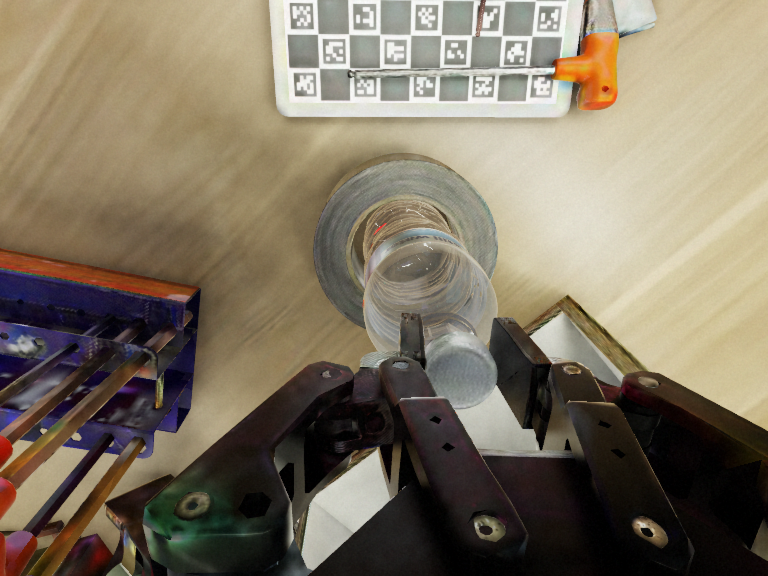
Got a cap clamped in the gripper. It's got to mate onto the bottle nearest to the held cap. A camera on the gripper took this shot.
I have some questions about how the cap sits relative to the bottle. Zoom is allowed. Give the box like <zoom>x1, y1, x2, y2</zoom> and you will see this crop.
<zoom>390, 280, 510, 400</zoom>
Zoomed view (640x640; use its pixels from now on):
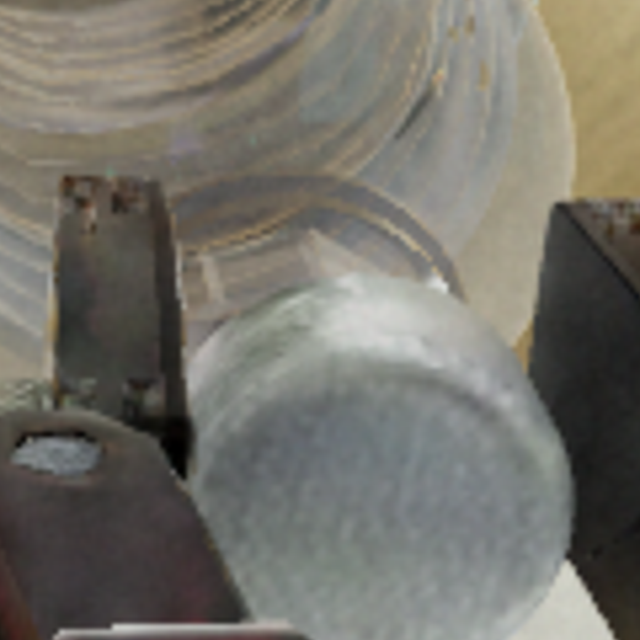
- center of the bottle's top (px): (289, 407)
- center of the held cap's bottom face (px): (350, 446)
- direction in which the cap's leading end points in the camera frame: [-0.03, -0.38, 0.93]
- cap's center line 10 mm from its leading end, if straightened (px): (376, 526)
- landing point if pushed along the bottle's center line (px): (326, 374)
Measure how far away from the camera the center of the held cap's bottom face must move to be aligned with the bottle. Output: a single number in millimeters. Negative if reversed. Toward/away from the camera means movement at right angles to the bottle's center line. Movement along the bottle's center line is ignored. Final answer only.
+1.7
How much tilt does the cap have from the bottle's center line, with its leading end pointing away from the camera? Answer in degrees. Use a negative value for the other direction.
-1
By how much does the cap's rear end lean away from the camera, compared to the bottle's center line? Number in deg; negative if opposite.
+1
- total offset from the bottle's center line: 3.6 mm
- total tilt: 1 deg
